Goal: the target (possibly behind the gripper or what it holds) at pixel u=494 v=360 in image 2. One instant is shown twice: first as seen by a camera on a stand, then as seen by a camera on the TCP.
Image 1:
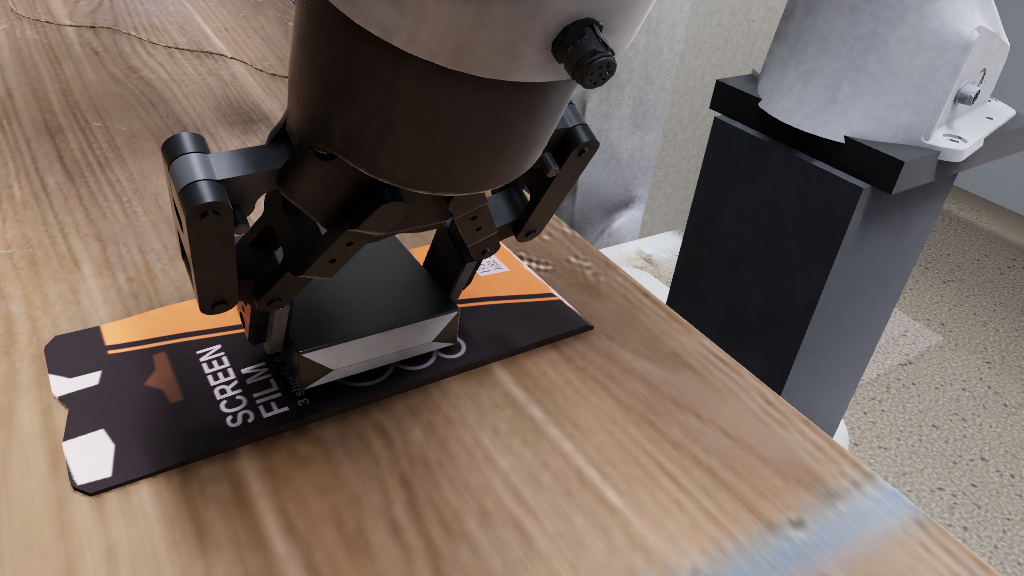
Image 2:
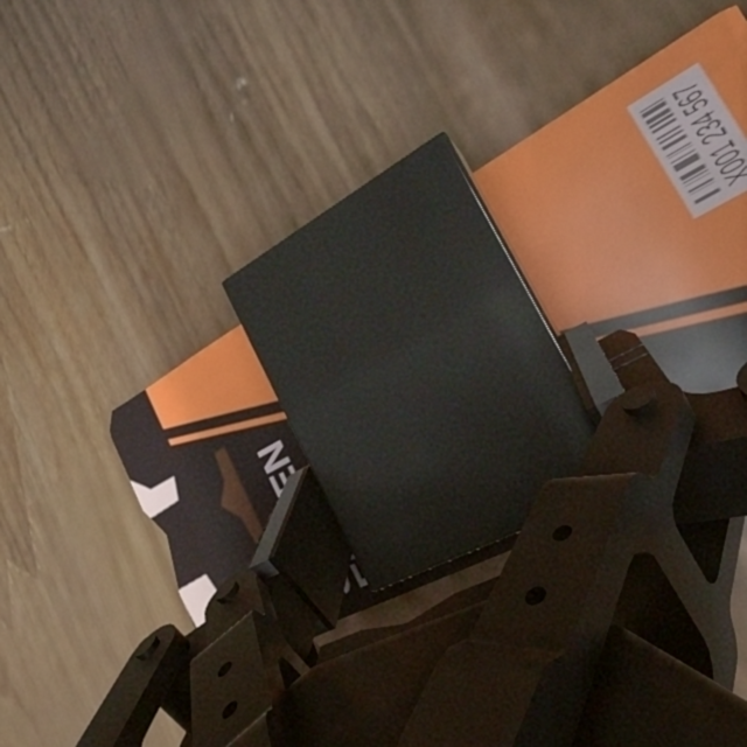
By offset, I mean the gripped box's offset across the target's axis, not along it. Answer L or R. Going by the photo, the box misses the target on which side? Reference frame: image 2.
L

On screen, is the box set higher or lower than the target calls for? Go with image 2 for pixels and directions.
lower

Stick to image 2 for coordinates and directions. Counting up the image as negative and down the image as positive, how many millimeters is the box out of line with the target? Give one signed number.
+1.9 mm

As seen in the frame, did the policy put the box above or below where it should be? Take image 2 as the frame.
Below
